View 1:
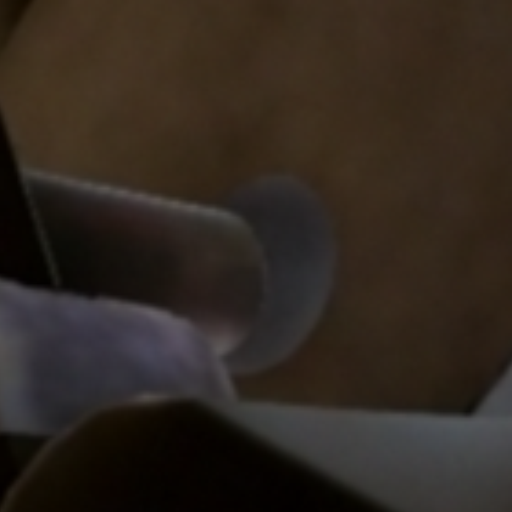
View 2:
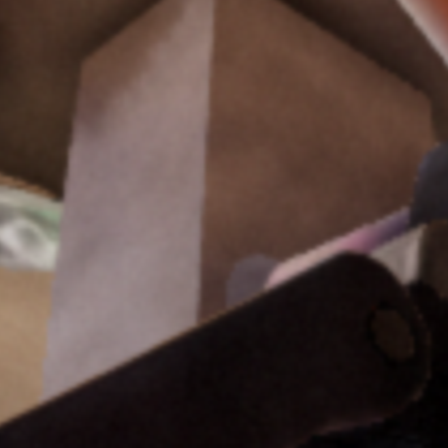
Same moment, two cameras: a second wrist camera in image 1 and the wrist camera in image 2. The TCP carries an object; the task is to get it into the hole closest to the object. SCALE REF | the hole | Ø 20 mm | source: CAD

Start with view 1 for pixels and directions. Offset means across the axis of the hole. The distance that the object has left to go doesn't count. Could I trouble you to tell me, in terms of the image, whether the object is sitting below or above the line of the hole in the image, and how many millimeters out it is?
Below, 2 mm
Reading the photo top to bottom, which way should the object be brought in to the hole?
Toward the top
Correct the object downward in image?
No
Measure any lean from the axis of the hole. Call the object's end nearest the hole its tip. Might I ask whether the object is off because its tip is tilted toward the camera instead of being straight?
No
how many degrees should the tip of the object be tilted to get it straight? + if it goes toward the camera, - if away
+5.9°
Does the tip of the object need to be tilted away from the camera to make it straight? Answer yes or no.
no
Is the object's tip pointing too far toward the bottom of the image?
No
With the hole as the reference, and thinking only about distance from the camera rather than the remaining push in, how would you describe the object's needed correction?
Further from the camera
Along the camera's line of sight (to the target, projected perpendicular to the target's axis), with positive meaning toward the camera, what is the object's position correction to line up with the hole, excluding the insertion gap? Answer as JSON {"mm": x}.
{"mm": -1}
